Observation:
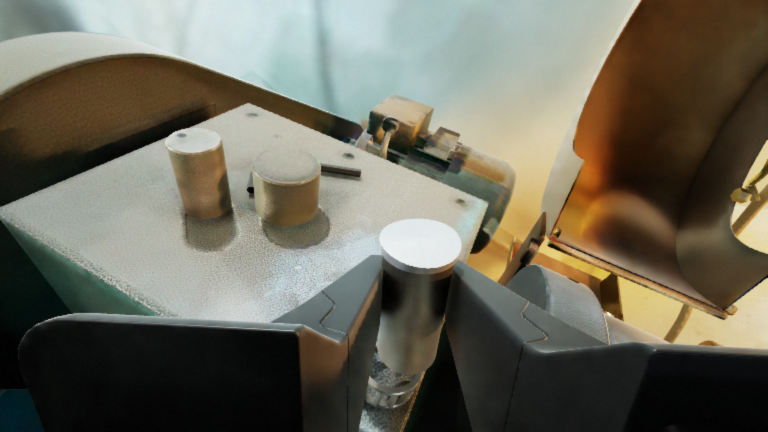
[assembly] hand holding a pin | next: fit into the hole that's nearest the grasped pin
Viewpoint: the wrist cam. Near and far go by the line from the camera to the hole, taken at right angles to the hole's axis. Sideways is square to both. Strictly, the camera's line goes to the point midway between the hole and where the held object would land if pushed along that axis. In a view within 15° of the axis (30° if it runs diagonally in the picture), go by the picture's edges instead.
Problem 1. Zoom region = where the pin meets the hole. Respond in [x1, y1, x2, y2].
[260, 172, 520, 432]
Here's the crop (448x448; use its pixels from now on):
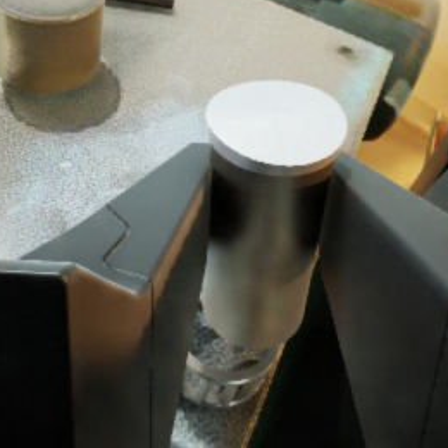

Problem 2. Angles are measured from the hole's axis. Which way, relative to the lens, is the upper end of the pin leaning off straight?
Away from the lens

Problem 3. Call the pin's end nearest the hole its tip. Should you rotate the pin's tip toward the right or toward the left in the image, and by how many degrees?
Toward the left, 10.8°

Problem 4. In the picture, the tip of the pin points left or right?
right
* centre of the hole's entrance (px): x=225, y=319
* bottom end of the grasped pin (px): x=252, y=303
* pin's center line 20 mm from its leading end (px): x=261, y=232
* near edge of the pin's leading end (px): x=233, y=346
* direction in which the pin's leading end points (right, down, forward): [-0.04, 0.84, 0.54]
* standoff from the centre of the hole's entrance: 7.5 mm
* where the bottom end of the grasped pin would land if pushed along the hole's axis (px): x=244, y=321
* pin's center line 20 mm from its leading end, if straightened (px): x=278, y=248
